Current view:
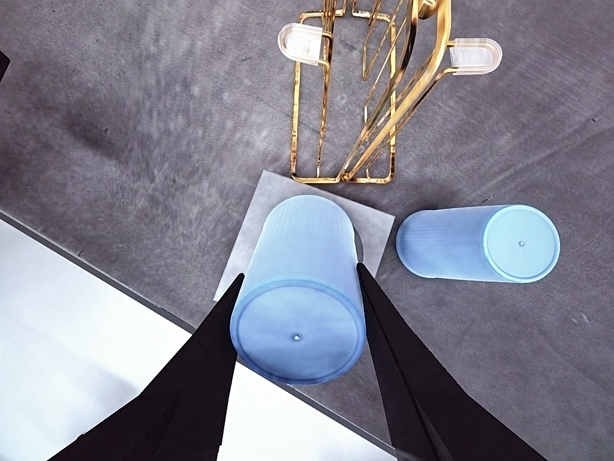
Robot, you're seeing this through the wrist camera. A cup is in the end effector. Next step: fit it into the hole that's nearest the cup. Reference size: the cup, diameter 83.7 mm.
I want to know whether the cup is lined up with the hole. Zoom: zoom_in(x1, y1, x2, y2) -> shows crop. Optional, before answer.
zoom_in(190, 90, 510, 410)
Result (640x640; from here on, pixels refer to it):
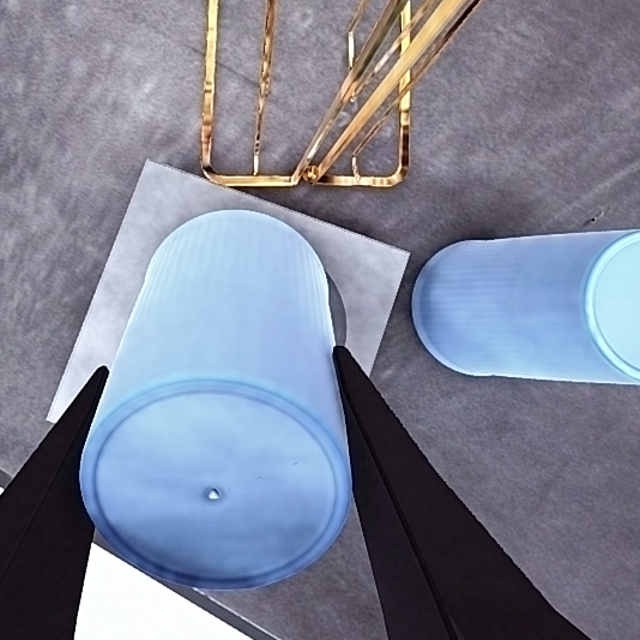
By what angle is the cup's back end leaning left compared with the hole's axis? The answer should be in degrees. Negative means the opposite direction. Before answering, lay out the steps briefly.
Leading end at (235, 301)
50 mm back along its center line: (229, 356)
If it were straight, that would be at (237, 298)
The difference has a component of 8.3 px left
At about 2.98 px/mm, that's 8.3 / 2.98 = 2.8 mm
Its back end leans asin(2.8 / 50) = 3° that way, so its leading end points right
=> 3
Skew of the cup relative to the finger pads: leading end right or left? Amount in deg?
0°
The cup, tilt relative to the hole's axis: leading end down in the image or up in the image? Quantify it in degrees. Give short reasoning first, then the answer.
Leading end at (235, 301)
50 mm back along its center line: (229, 356)
If it were straight, that would be at (237, 298)
The difference has a component of 58.0 px down in the image
At about 3.01 px/mm, that's 58.0 / 3.01 = 19.3 mm
Its back end leans asin(19.3 / 50) = 23° that way, so its leading end points up in the image
=> Up, 23°
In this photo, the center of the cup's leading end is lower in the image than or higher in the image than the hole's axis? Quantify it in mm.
Higher, 12.1 mm
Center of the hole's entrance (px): (260, 326)
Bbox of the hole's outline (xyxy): [174, 240, 346, 414]
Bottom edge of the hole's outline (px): (261, 415)
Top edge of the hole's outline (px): (260, 240)
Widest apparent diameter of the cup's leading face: 183 px
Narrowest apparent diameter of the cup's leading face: 171 px
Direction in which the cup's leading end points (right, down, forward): [0.04, -0.32, 0.95]
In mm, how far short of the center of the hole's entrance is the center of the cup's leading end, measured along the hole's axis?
Unclear when looking along the axis: about 9 to 31 mm. A look from the side would settle it.
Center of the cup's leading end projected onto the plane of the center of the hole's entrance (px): (234, 302)
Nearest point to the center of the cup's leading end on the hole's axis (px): (263, 328)
